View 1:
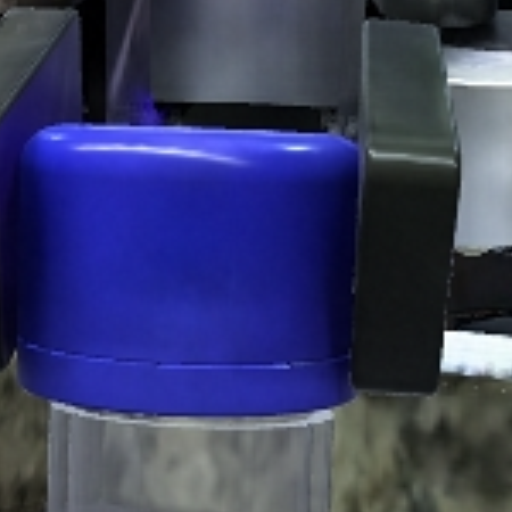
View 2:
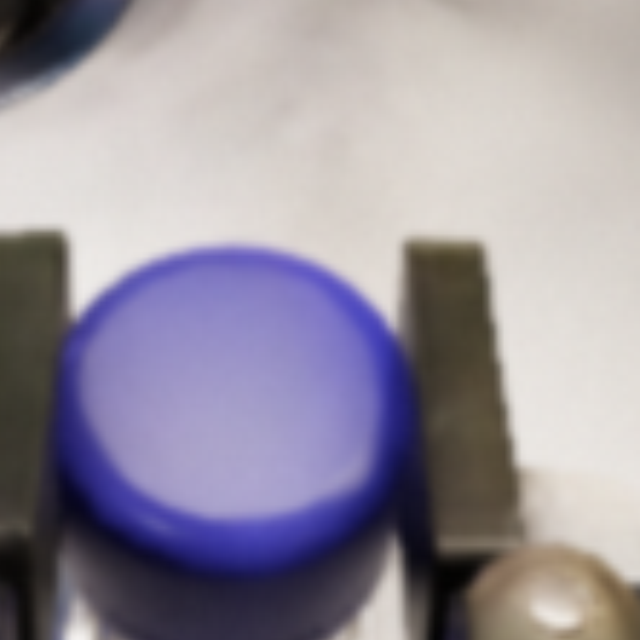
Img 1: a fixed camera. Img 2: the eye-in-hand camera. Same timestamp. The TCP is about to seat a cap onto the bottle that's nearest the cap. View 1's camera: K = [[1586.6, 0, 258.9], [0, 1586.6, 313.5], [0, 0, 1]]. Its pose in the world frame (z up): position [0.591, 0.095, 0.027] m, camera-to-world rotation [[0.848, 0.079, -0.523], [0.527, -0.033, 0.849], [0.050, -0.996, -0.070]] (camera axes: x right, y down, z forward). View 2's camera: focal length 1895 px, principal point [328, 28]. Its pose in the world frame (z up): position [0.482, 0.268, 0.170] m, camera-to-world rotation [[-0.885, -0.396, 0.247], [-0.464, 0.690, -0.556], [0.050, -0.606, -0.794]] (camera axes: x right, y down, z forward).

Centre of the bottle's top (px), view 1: [192, 407]
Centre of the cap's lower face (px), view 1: [189, 385]
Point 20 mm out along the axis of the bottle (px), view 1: [203, 182]
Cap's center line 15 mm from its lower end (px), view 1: [195, 213]
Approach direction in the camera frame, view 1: [-0.05, 1.00, 0.07]
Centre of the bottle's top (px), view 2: [226, 553]
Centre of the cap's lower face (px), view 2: [228, 511]
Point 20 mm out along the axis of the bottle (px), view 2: [228, 456]
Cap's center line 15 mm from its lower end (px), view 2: [231, 427]
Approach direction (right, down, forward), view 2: [-0.05, 0.61, 0.79]
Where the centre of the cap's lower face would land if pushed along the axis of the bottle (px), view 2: [227, 521]
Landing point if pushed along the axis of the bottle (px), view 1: [188, 411]

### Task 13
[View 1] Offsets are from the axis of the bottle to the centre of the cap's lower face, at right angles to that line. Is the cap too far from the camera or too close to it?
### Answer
Too close to the camera, by 2.9 mm.

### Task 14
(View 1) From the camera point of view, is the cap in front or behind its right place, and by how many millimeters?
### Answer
In front, 2.9 mm

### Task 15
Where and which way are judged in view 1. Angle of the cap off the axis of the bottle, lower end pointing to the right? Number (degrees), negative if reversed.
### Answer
1

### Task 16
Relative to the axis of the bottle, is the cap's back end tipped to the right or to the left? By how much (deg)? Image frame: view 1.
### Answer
1° left

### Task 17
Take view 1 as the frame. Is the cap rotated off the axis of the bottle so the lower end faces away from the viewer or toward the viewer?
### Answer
Away
